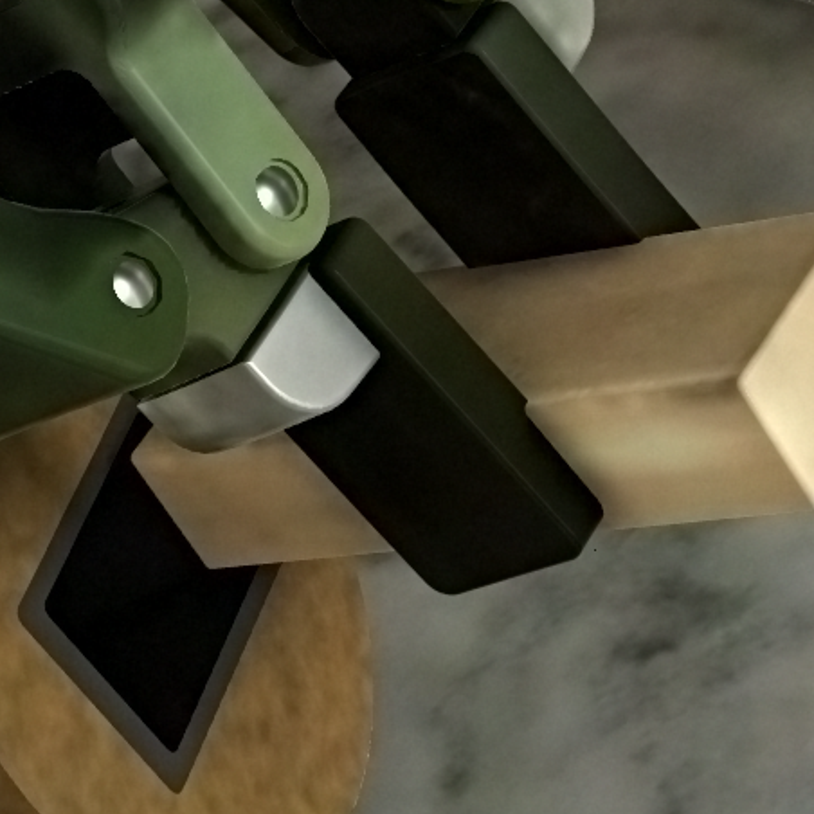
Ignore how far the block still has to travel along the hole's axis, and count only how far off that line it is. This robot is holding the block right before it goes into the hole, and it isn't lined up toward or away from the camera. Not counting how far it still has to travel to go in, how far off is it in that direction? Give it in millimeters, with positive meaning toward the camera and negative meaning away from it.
-12 mm
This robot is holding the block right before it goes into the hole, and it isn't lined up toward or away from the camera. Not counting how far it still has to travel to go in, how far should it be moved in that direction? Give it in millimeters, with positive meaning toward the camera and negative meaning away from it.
+12 mm
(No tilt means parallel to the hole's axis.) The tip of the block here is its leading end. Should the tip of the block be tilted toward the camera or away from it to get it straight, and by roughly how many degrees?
Toward the camera, 10°
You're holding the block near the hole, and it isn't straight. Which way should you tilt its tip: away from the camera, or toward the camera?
toward
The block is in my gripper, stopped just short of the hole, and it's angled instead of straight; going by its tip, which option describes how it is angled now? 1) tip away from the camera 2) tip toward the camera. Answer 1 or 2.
1
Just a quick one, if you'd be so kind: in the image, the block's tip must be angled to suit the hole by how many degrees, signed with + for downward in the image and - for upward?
+11°
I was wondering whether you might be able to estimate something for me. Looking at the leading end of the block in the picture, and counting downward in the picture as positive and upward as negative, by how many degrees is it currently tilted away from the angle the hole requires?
-11°
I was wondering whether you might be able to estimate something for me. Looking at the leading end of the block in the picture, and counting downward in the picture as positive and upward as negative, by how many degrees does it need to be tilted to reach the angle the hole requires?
+11°
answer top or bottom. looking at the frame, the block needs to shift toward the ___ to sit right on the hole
bottom
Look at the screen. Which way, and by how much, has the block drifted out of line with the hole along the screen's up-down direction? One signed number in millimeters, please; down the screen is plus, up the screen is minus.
-11 mm
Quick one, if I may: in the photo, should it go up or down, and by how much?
Down, 11 mm
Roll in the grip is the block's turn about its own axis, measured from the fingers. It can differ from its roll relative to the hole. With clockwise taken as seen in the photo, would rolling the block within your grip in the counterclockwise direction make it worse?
No
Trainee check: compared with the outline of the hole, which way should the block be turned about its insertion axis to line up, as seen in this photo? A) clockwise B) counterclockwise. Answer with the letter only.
B
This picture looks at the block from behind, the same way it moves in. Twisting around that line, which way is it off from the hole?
Clockwise.
